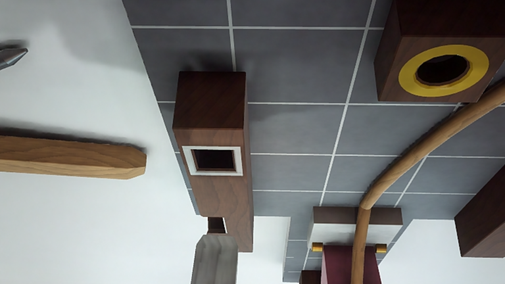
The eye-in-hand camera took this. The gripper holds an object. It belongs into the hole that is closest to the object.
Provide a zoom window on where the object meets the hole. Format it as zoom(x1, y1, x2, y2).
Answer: zoom(120, 44, 360, 284)
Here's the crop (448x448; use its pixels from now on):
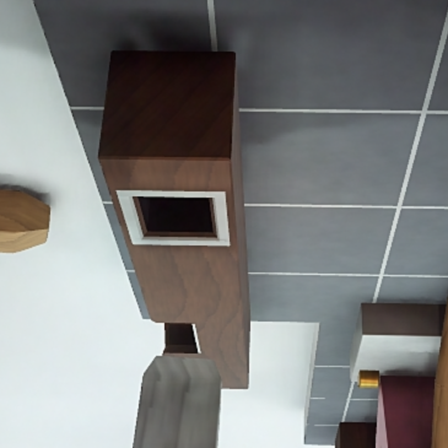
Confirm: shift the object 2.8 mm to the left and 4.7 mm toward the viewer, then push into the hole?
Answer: Not yet. That move goes the wrong way. Swing the object's rear end 2 degrees to the right and 11 degrees away from the viewer, pivoting on its leading end. Twist it 3 degrees anticlockwise, as seen from its rear end. Move the object 2.8 mm to the left and 4.7 mm away from the viewer. Then push it straight in.
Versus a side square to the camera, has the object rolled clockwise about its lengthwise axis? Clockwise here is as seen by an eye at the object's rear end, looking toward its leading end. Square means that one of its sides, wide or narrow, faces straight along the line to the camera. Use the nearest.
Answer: no
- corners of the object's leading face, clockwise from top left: [151, 353], [218, 357], [216, 395], [154, 391]
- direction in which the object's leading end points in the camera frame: [0.05, -0.76, 0.64]
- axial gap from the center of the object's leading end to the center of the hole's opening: 25.4 mm
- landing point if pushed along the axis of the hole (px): [196, 206]
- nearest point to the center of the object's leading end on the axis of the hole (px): [163, 384]
